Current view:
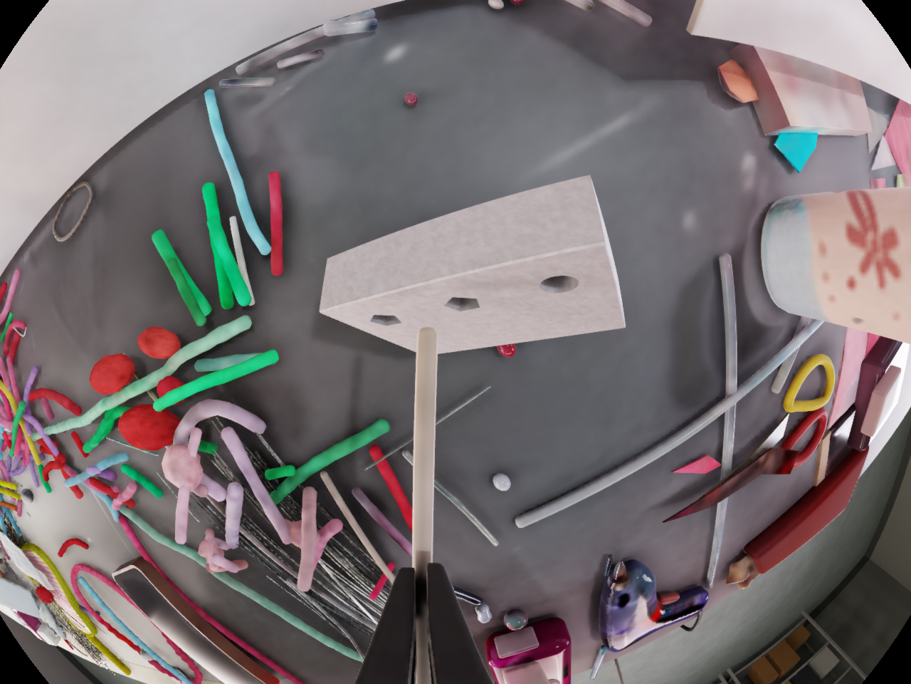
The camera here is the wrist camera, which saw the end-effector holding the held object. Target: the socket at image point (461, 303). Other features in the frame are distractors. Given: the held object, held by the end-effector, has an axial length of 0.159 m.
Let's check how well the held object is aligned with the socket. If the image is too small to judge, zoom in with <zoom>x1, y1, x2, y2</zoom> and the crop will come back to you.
<zoom>320, 220, 550, 450</zoom>
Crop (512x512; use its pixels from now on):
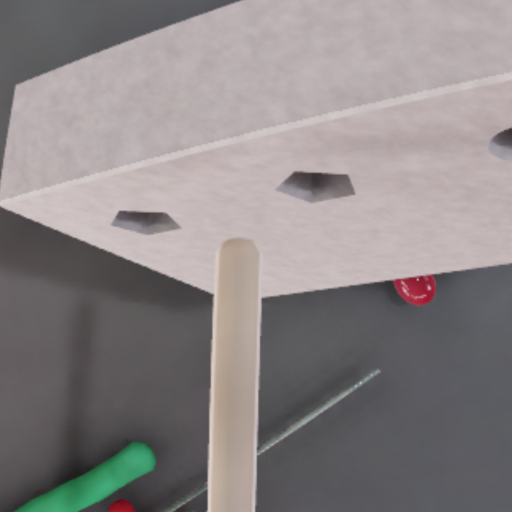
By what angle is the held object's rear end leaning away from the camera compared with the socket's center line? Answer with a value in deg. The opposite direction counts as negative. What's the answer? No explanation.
9
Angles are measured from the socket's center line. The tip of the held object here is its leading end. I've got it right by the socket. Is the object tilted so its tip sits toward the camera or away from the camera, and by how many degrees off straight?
Tip toward the camera, 9°
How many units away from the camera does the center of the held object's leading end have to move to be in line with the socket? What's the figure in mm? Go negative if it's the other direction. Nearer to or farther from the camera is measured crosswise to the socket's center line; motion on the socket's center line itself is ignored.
7.3
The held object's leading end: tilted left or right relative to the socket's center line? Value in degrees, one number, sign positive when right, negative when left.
1
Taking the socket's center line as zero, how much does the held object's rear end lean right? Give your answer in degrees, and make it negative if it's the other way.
-1
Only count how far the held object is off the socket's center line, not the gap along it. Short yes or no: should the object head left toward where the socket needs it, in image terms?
No
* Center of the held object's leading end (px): (238, 237)
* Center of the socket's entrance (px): (314, 185)
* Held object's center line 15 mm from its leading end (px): (233, 391)
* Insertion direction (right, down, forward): [0.01, -0.96, 0.29]
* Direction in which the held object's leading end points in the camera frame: [0.03, -0.99, 0.13]
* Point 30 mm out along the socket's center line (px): (313, 463)
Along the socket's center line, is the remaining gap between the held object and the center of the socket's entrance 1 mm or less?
No
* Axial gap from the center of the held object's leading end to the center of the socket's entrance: 8.7 mm
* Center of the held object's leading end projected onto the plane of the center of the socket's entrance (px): (241, 156)
